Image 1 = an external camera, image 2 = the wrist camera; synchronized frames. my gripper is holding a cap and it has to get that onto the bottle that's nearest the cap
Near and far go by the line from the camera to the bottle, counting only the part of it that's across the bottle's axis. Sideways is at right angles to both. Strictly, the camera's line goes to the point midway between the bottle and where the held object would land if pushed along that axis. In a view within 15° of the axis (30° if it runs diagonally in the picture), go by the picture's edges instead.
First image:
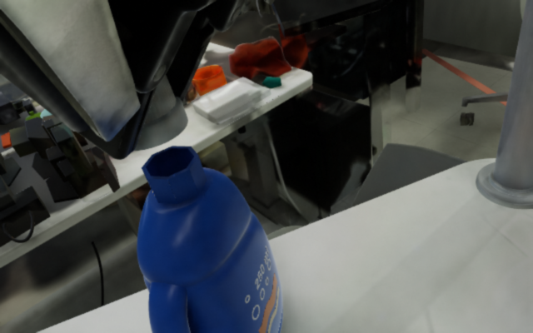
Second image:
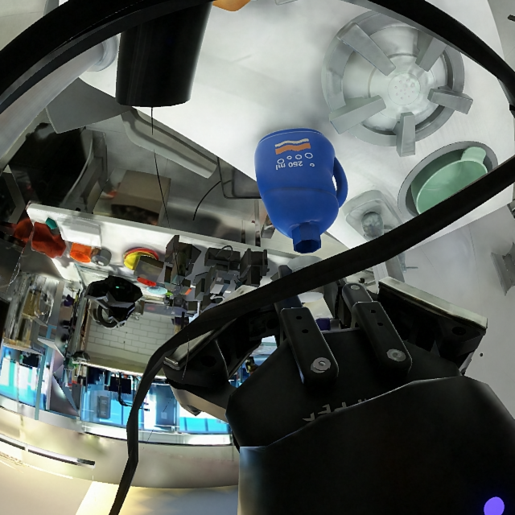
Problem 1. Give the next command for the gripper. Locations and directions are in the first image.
Move the cap 1.7 mm right and 4.8 mm toward the camera. Then push it straight on.
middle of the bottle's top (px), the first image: (169, 161)
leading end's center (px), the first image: (151, 130)
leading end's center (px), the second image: (305, 264)
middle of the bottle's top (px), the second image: (307, 246)
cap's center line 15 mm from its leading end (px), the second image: (307, 285)
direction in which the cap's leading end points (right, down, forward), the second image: [-0.02, -0.87, 0.49]
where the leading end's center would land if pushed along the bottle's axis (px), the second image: (303, 250)
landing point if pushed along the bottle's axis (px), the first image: (162, 156)
